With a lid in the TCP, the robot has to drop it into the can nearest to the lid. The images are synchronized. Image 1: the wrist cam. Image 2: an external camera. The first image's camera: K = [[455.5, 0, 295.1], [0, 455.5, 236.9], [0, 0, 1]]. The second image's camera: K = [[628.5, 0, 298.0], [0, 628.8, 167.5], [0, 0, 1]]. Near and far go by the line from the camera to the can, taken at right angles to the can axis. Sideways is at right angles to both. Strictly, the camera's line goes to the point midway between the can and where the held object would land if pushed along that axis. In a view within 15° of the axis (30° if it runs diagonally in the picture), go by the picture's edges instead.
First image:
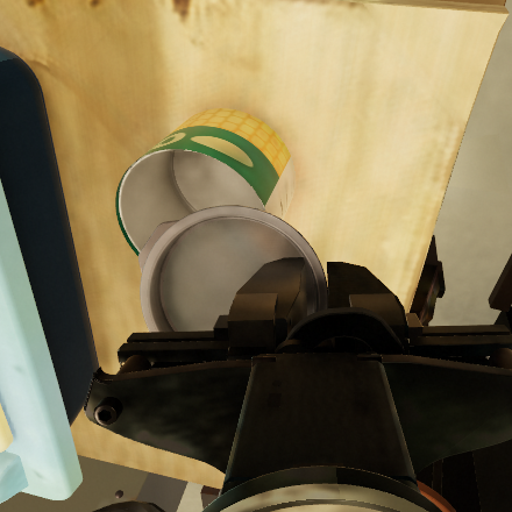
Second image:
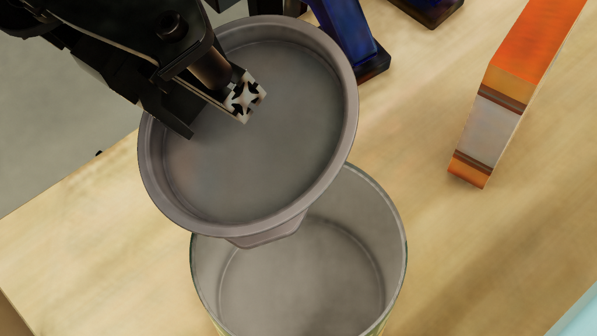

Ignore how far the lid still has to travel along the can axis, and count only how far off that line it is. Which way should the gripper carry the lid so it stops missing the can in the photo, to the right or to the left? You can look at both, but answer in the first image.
It should carry it to the left.
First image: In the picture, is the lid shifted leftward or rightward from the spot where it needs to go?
It's shifted rightward.
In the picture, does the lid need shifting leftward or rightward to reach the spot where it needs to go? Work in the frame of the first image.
It needs shifting leftward.
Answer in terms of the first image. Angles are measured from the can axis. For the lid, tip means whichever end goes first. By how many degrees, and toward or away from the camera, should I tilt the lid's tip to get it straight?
20 degrees, toward the camera.
